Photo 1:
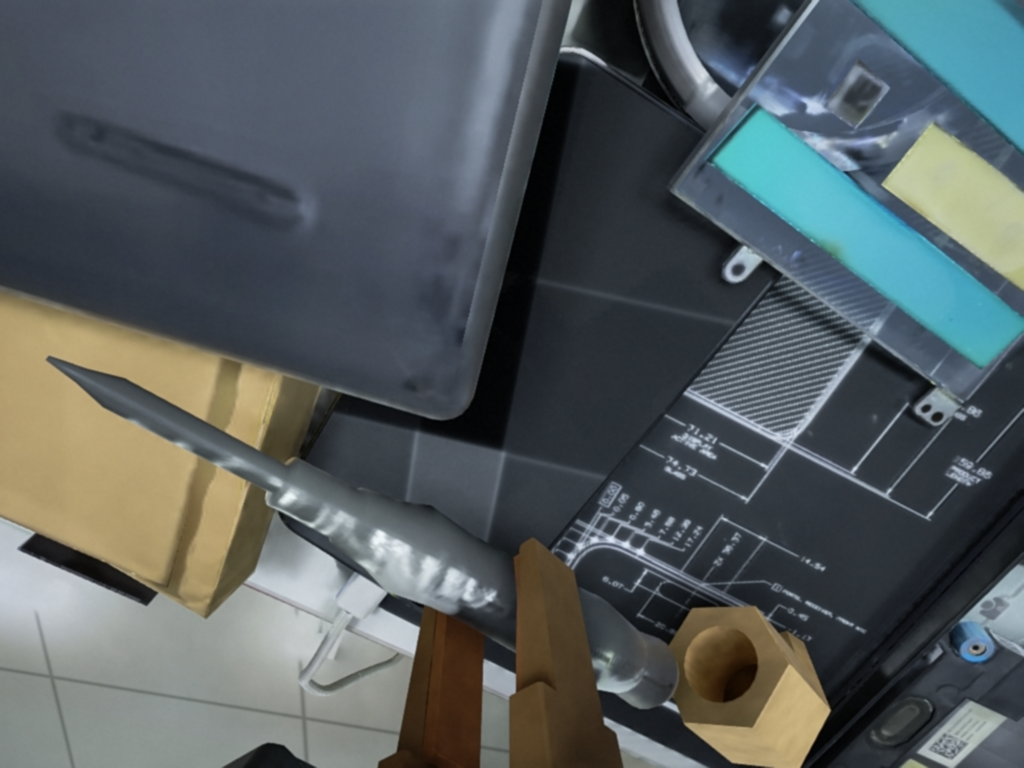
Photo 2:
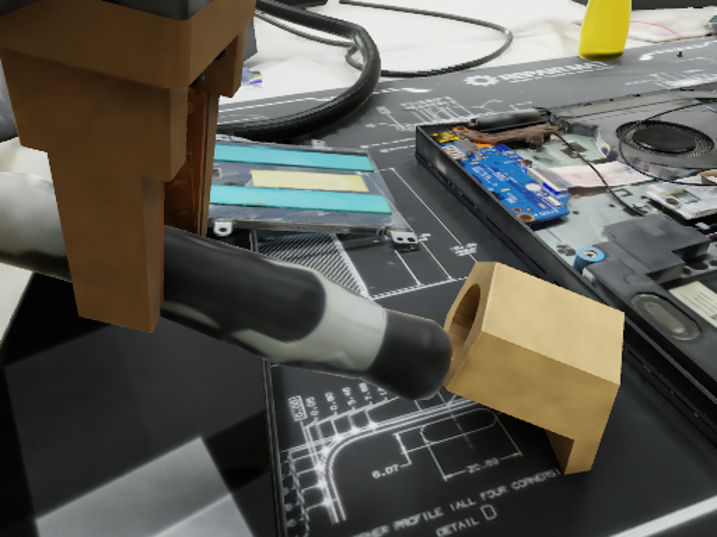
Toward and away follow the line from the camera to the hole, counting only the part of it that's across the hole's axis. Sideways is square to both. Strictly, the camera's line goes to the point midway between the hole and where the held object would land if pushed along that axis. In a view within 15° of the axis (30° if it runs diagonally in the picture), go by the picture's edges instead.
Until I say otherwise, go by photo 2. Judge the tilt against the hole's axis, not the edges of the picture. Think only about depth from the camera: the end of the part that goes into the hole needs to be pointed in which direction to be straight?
Toward the camera
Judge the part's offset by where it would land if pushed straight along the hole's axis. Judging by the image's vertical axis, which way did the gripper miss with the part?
Down
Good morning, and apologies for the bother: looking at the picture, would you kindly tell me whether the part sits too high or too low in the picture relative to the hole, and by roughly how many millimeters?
Too low, by 11.9 mm
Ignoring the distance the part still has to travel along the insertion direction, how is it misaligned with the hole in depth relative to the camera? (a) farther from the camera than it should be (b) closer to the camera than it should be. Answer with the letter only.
b
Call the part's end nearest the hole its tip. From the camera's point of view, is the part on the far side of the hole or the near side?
The near side
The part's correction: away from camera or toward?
Away from the camera.
